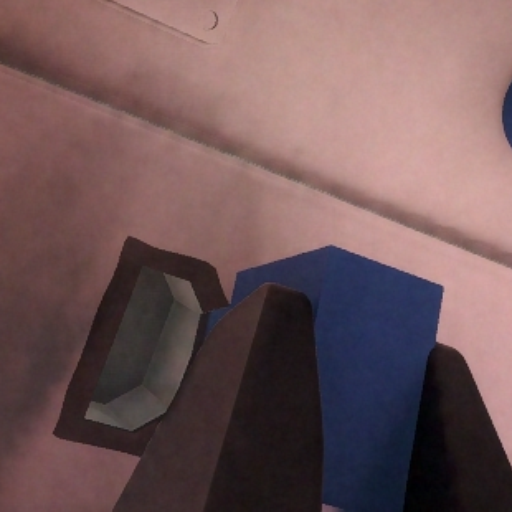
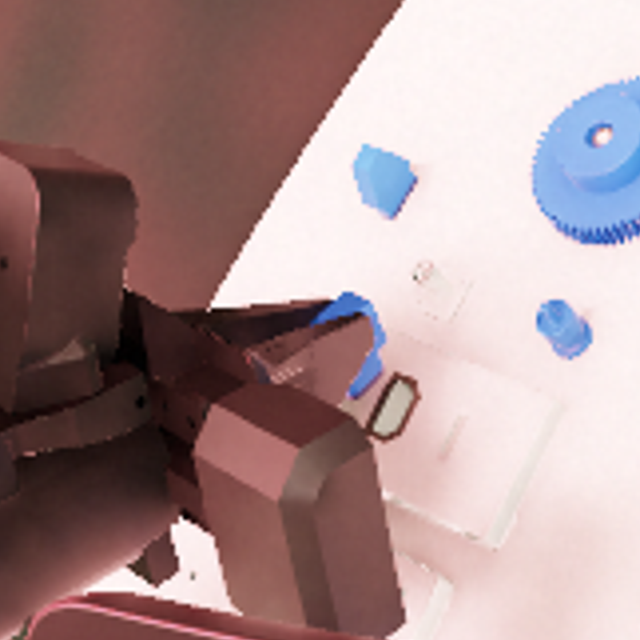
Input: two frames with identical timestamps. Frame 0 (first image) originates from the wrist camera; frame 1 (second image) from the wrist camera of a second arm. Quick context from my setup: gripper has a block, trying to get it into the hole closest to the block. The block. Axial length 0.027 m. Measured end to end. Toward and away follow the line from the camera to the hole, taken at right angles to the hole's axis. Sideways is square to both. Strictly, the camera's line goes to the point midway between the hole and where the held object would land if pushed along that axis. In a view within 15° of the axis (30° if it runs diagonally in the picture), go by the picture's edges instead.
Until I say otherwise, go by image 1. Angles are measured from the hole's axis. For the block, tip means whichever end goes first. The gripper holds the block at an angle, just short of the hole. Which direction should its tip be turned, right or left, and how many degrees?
Right, 7 degrees
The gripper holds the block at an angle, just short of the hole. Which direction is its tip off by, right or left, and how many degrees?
Left, 7 degrees
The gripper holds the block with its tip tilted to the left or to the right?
The tip is tilted to the left.
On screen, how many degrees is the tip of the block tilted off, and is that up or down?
19°, down
